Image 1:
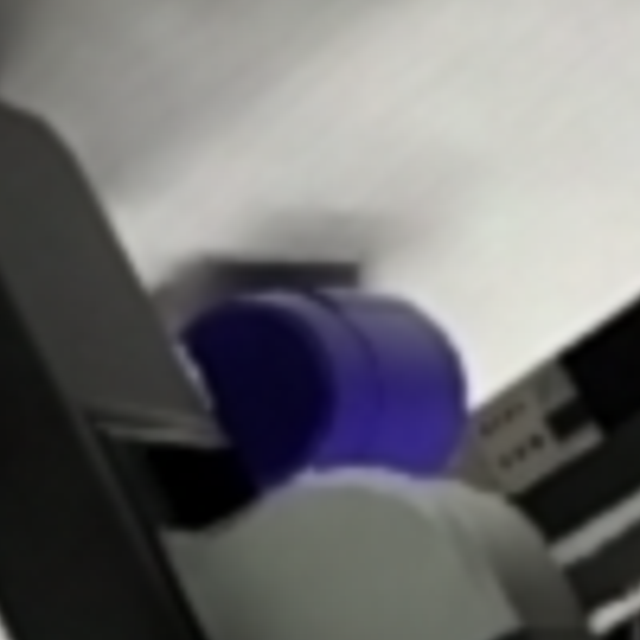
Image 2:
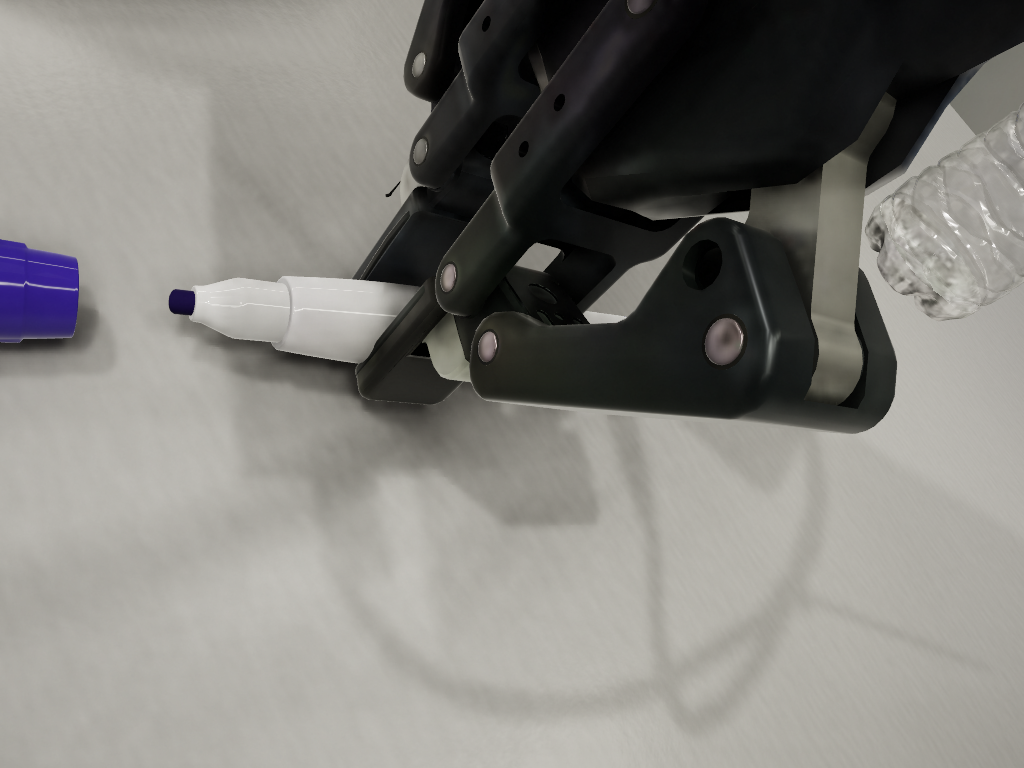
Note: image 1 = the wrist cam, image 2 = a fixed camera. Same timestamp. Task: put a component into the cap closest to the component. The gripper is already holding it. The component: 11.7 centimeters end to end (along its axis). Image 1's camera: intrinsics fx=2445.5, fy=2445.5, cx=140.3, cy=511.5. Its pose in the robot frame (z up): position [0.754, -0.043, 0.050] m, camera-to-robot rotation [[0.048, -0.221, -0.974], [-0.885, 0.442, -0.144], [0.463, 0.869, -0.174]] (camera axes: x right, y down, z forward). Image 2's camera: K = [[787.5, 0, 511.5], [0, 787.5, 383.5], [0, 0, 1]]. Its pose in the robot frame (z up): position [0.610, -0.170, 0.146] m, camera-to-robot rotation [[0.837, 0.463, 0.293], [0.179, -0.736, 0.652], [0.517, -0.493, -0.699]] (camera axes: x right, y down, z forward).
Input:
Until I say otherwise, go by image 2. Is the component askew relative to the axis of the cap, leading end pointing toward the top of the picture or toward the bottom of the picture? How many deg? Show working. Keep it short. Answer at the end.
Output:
Leading end at (167, 300)
30 mm back along its center line: (320, 317)
If it were straight, that would be at (320, 314)
The difference has a component of 3.4 px toward the bottom of the picture
At about 4.8 px/mm, that's 3.4 / 4.8 = 0.7 mm
Its rear end leans asin(0.7 / 30) = 1° that way, so its leading end points toward the top of the picture
So: Up, 1°
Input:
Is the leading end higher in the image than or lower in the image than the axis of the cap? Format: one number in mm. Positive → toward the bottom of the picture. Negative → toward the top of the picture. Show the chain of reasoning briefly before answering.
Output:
Leading end at (167, 300), cap at (73, 297)
Gap along the axis ≈ 15.0 mm
Pushed straight in, it lands at (76, 292)
Its miss has a component of 5.6 px toward the top of the picture
Scale that way ≈ 5.64 px/mm
Offset = 5.6 / 5.64 = 1.0 mm
So: -1.0
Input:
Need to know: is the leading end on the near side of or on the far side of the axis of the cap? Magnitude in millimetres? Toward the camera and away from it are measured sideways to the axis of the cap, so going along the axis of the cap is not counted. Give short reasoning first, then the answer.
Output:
Image 2: leading end at (167, 300), cap at (73, 297)
Image 1: leading end at (202, 424), cap at (245, 395)
Let g be the gap along the axis, d the offset away from image 2's camera, and s the offset downward in image 2
s ≈ -1.0 mm
In image 2 it looks 15.2 mm out along the axis: 0.99 g - 0.1 d = 15.2
In image 1 it looks 2.8 mm out along the axis: 0.36 g + 0.87 d - 0.35 s = 2.8
Solving: g = 15.0 mm, d = -3.4 mm
So: Near side, 3.4 mm
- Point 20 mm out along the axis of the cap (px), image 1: (138, 391)
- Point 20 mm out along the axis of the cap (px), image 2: (190, 307)
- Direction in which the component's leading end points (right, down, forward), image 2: [-0.82, -0.06, -0.57]
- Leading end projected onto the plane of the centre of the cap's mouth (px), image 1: (278, 425)
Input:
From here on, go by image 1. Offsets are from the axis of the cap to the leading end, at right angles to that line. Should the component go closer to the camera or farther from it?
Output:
Farther
